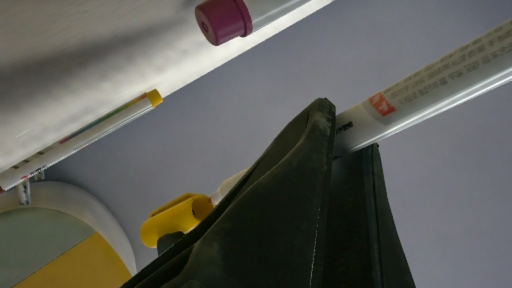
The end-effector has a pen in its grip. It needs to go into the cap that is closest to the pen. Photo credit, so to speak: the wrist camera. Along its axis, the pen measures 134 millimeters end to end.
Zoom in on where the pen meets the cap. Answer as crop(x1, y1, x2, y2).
crop(140, 140, 240, 240)
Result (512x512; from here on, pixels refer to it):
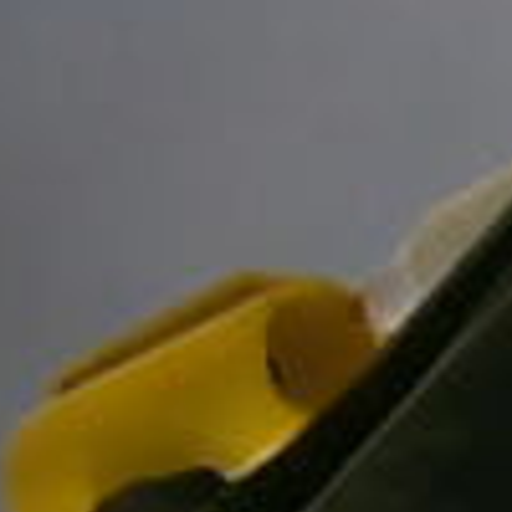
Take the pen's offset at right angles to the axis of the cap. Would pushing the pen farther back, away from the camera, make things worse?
No
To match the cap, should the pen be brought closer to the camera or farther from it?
Farther
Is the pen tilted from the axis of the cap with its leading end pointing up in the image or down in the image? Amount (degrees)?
up, 0.2°
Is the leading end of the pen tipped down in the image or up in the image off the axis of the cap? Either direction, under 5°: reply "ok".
ok
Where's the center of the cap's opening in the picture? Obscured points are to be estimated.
(321, 351)
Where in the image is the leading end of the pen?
(353, 318)
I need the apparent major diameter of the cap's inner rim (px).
133 px
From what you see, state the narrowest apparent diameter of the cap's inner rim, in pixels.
110 px
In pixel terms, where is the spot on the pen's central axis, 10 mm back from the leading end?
(433, 278)
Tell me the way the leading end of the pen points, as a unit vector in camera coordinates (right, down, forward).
[-0.58, 0.34, 0.74]
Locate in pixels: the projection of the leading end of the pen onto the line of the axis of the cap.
(390, 316)
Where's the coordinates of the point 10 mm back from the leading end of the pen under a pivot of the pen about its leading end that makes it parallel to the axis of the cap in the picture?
(433, 277)
